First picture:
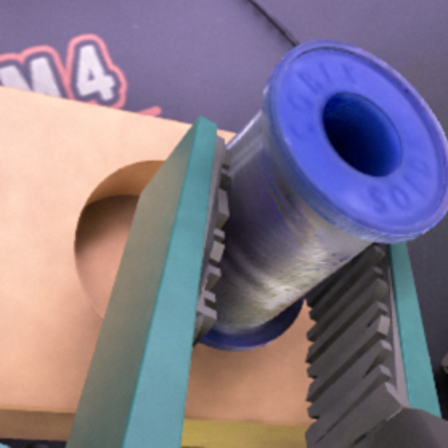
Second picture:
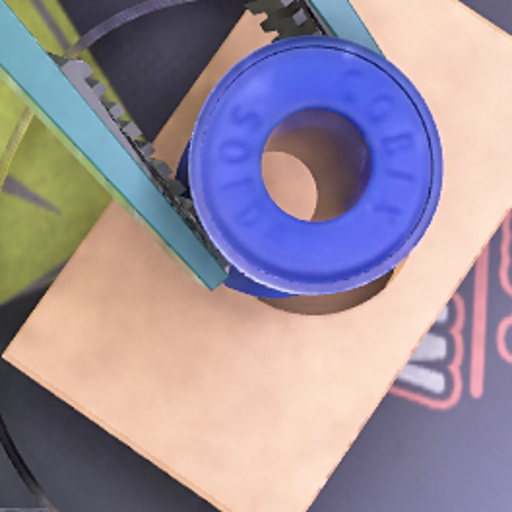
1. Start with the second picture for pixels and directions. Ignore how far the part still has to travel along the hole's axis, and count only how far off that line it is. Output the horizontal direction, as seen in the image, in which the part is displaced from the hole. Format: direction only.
left
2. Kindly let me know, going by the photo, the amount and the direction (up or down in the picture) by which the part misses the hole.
Down, 1 mm
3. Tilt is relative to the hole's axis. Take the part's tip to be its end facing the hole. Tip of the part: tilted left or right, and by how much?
Left by 4.0°
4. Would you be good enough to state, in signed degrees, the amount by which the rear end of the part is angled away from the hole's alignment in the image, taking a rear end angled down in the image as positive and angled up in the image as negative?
+7.8°
